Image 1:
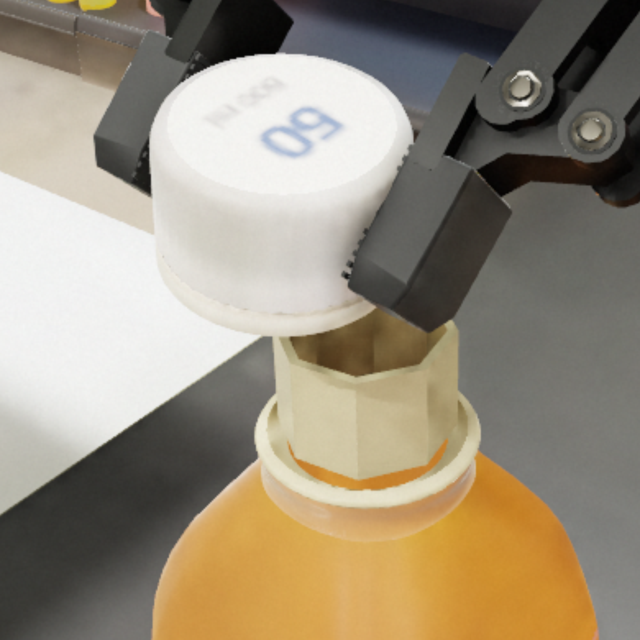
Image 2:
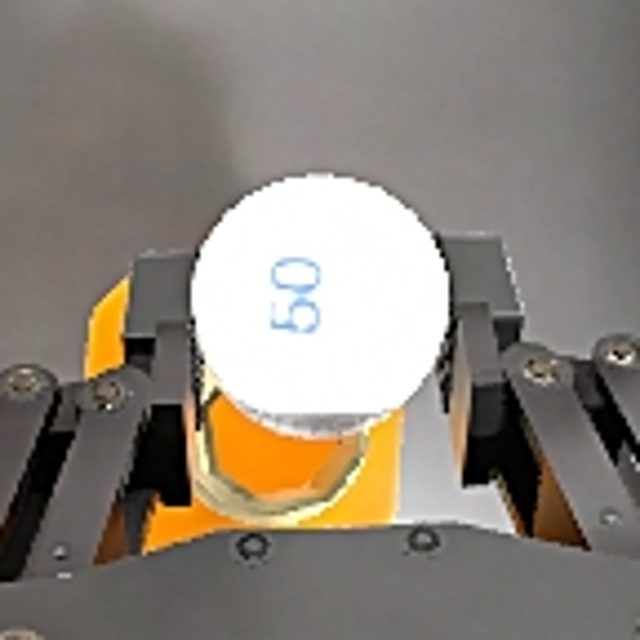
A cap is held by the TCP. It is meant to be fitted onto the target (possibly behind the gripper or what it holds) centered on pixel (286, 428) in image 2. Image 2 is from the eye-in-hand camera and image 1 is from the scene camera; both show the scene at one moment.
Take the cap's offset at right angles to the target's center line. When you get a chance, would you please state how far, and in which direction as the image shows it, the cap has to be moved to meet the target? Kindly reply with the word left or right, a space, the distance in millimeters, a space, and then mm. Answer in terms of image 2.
left 1.5 mm

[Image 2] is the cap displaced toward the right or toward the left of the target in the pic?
toward the right

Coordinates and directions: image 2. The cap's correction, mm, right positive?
-1.5 mm

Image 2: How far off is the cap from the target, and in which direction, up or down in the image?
15.2 mm up

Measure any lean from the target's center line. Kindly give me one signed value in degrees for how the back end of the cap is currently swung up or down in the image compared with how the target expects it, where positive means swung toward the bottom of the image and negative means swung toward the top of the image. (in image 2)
-6°

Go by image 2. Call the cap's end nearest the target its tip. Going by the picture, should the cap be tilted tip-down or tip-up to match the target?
tip-up

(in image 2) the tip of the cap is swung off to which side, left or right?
right

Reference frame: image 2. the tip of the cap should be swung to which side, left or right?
left

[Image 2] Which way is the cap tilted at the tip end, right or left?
Right
